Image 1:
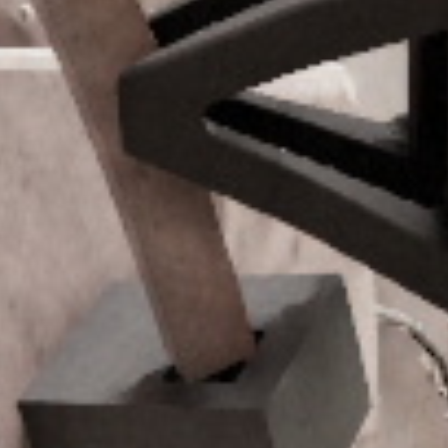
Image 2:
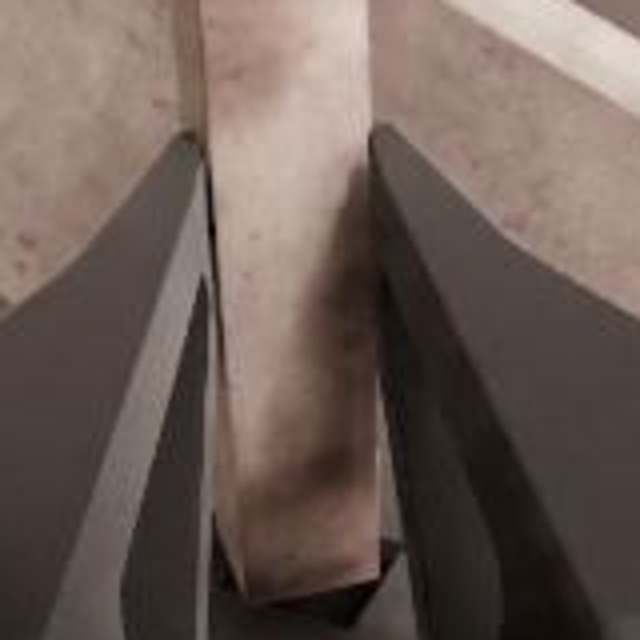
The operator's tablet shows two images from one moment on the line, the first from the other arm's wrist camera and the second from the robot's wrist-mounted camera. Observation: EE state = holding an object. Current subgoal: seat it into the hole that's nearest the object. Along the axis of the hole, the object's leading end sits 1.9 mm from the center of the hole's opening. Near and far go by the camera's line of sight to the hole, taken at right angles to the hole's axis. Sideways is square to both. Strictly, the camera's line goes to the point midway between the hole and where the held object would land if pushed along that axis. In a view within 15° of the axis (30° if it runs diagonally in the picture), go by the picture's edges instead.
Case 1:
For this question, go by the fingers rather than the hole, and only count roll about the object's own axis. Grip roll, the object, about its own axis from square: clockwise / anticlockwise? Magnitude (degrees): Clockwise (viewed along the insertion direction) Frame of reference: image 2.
Anticlockwise, 14.9°
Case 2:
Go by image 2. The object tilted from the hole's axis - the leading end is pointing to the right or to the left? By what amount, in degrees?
Right, 1.3°
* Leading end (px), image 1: [211, 352]
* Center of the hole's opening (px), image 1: [214, 354]
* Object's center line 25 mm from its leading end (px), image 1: [173, 234]
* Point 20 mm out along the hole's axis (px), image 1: [185, 261]
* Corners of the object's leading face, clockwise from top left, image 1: [164, 349], [233, 317], [260, 354], [187, 388]
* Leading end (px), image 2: [295, 555]
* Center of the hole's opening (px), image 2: [313, 566]
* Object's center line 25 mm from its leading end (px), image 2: [286, 399]
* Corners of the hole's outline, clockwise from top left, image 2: [280, 509], [406, 543], [351, 630], [216, 587]
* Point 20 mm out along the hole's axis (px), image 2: [311, 447]
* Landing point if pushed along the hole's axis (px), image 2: [296, 566]
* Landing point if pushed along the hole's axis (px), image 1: [213, 360]
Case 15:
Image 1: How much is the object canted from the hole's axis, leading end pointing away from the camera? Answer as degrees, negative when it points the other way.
1.3
